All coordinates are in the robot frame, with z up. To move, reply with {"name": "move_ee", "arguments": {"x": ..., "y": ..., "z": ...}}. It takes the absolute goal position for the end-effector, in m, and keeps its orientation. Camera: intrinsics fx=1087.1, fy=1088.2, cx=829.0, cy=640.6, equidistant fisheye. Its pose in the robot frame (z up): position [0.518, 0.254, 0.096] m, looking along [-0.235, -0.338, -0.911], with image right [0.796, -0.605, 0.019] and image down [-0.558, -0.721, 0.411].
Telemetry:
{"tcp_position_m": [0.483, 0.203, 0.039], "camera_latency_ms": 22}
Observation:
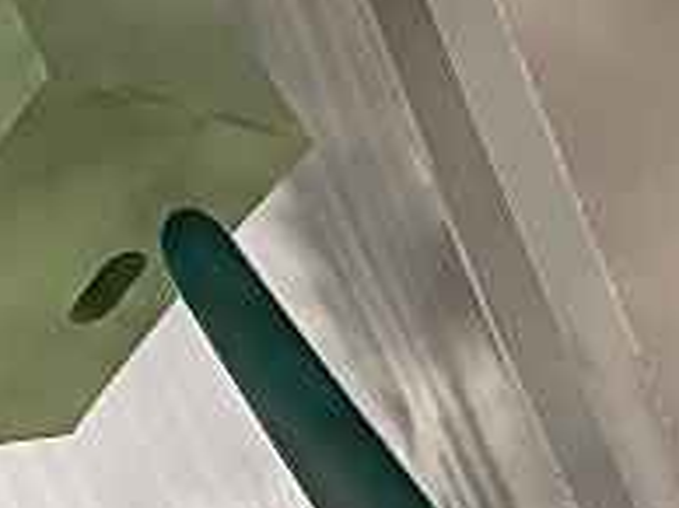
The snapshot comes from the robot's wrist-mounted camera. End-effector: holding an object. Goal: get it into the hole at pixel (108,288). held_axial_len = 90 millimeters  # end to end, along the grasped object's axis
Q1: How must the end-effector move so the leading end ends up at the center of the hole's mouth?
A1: {"name": "move_ee", "arguments": {"x": 0.474, "y": 0.205, "z": 0.037}}
